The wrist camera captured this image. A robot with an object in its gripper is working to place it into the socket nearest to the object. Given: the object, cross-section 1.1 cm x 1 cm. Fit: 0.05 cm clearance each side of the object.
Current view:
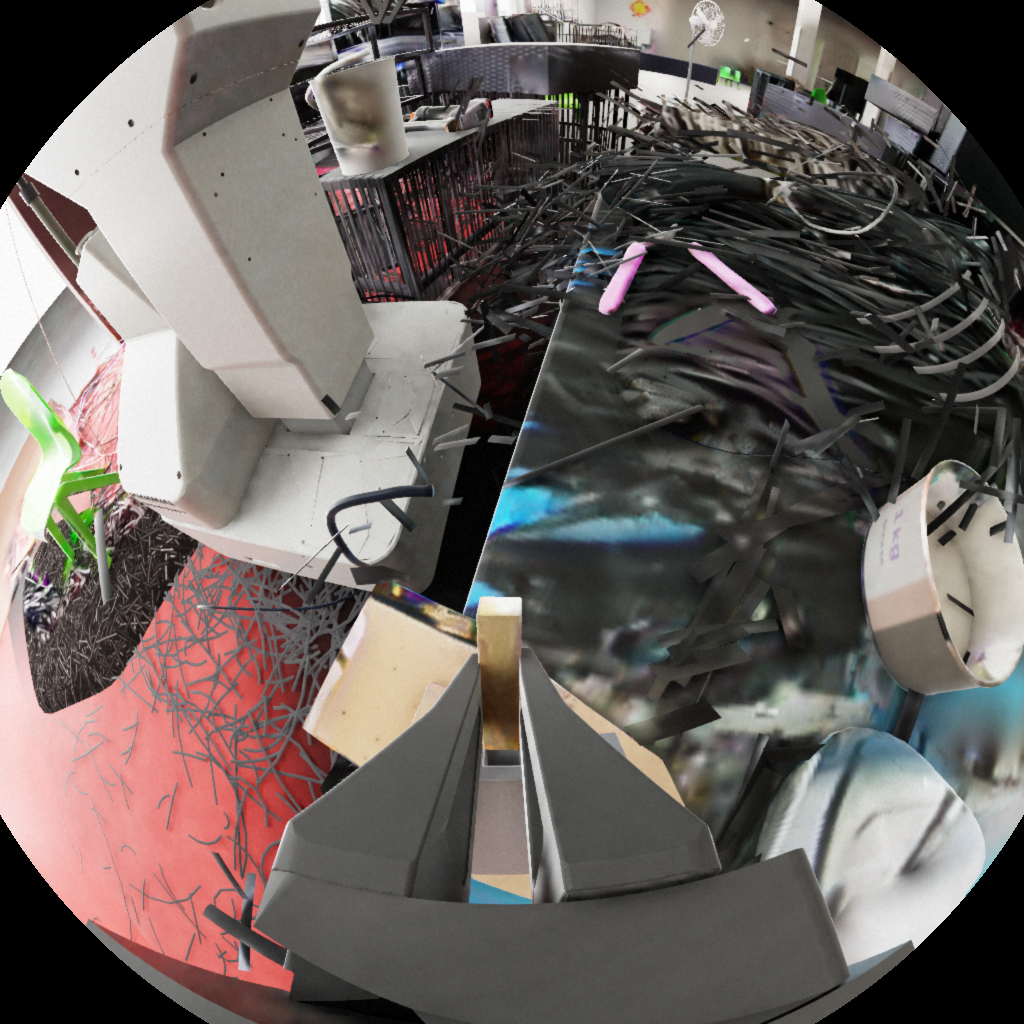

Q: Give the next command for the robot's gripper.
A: Swing the object's tail end 12° further from the camera, pivoting on its leading end. Twist it 2° anticlockwise, as seen from its tail end. Shift the object 0.0016 m further from the camera. Then guide it straight in.
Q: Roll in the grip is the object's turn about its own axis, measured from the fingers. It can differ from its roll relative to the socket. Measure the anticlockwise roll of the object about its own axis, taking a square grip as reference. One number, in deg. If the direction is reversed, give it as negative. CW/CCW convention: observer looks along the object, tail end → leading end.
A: -2
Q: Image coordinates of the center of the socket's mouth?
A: (503, 755)
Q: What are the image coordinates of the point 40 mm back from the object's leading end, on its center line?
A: (500, 632)
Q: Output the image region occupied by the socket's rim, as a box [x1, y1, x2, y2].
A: [483, 746, 522, 765]
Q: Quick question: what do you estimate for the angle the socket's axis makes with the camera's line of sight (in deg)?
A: 54°
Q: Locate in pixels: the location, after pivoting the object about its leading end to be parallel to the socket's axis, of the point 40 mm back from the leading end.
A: (499, 620)
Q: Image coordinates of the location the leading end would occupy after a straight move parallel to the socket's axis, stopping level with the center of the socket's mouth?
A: (502, 758)
